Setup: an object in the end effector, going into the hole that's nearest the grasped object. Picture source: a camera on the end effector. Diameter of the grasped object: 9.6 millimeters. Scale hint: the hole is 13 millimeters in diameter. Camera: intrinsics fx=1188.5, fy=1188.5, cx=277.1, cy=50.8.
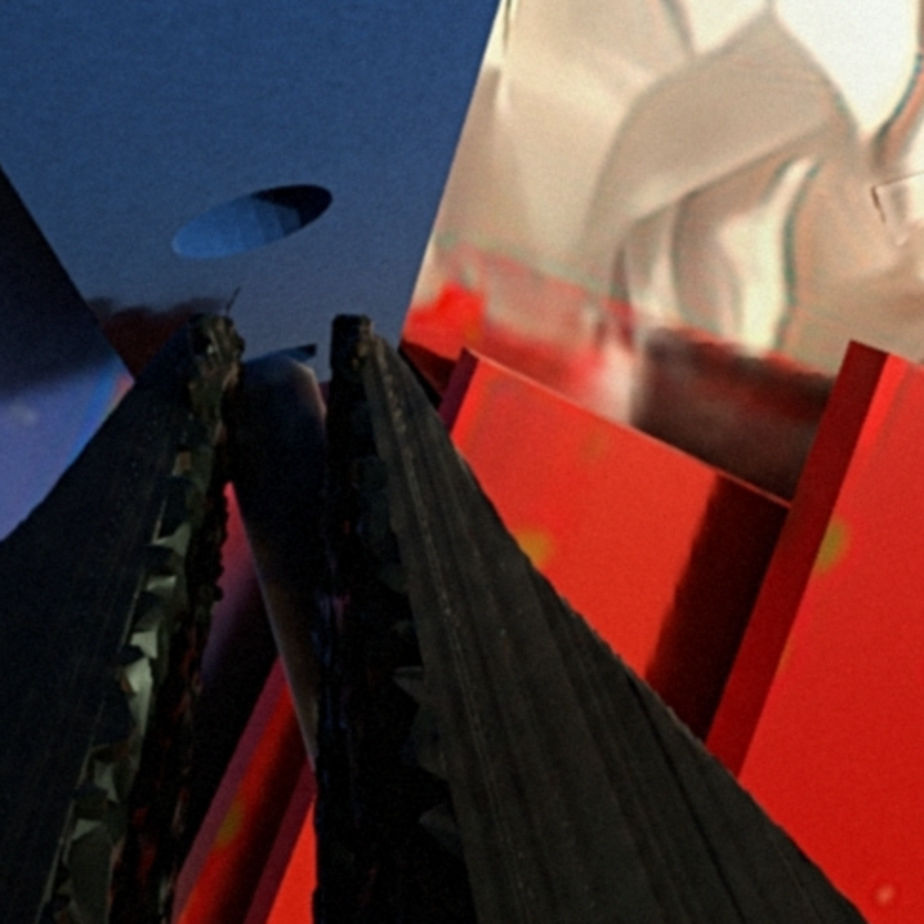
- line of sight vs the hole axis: 71°
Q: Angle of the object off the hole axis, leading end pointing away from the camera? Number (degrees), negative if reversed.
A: -17
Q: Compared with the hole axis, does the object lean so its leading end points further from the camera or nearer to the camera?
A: nearer
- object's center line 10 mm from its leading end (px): (286, 473)
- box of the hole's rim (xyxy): [171, 184, 332, 257]
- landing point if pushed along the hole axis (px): (232, 292)
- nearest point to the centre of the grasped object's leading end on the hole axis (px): (277, 299)
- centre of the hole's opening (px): (253, 222)
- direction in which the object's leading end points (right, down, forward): [-0.29, -0.94, 0.15]
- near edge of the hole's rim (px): (245, 194)
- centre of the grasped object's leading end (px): (253, 360)
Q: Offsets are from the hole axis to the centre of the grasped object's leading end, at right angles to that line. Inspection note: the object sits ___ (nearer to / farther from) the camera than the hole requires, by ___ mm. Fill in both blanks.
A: Farther from, 17.0 mm
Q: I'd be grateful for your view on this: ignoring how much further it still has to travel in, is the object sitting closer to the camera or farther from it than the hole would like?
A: farther
